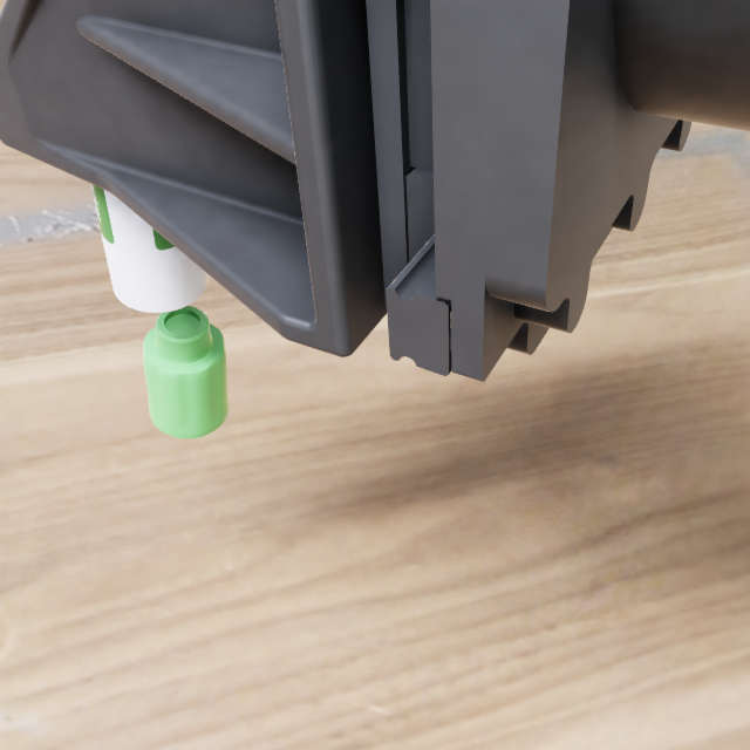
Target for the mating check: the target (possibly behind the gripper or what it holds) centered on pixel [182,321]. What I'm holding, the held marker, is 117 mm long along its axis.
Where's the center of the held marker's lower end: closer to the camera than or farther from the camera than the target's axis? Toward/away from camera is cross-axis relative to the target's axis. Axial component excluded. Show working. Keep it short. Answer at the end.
Leading end at x=161, y=284, target at x=182, y=321
Gap along the axis ≈ 13.7 mm
Pushed straight on, it lands at x=166, y=335
Its miss has a component of 12.4 px closer to the camera
Scale that way ≈ 3.63 px/mm
Offset = 12.4 / 3.63 = 3.4 mm
Answer: closer

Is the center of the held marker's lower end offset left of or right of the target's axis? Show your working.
Leading end at x=161, y=284, target at x=182, y=321
Gap along the axis ≈ 13.7 mm
Pushed straight on, it lands at x=166, y=335
Its miss has a component of 16.7 px left
Scale that way ≈ 5.18 px/mm
Offset = 16.7 / 5.18 = 3.2 mm
Answer: left
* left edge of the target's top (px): x=154, y=323
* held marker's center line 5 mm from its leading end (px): x=157, y=262
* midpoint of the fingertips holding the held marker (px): x=34, y=81
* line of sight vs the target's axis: 45 degrees
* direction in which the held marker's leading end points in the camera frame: [-0.04, 0.70, 0.71]
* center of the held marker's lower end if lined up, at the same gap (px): x=177, y=270
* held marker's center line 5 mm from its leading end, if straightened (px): x=159, y=263
